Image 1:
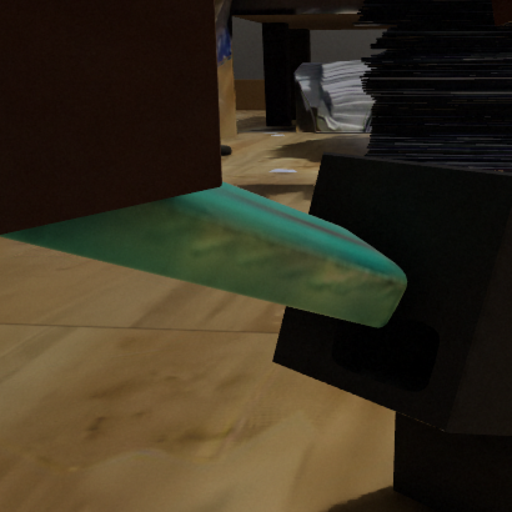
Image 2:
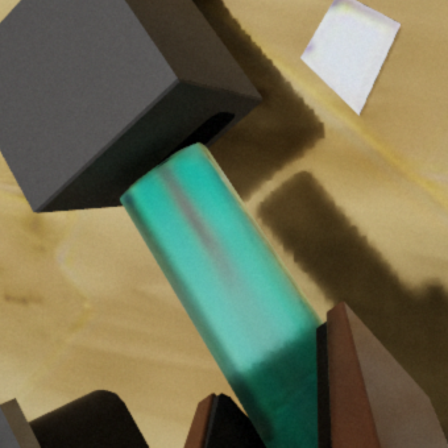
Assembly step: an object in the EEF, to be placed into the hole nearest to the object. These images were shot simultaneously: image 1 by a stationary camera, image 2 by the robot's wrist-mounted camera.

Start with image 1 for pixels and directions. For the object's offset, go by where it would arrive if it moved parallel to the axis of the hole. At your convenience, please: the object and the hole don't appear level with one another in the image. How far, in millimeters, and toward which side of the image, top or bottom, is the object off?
Toward the top, 11 mm

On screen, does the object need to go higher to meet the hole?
No

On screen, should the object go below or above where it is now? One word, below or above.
below

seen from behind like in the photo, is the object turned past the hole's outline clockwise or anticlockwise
clockwise

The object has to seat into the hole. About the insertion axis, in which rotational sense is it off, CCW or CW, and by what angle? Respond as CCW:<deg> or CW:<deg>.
CW:17

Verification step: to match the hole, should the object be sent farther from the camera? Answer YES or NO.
NO

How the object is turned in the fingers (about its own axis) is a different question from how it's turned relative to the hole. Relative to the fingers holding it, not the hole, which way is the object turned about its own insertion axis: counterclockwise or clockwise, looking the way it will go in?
Clockwise

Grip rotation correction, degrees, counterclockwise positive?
+12°

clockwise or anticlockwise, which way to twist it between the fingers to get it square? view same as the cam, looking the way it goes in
anticlockwise
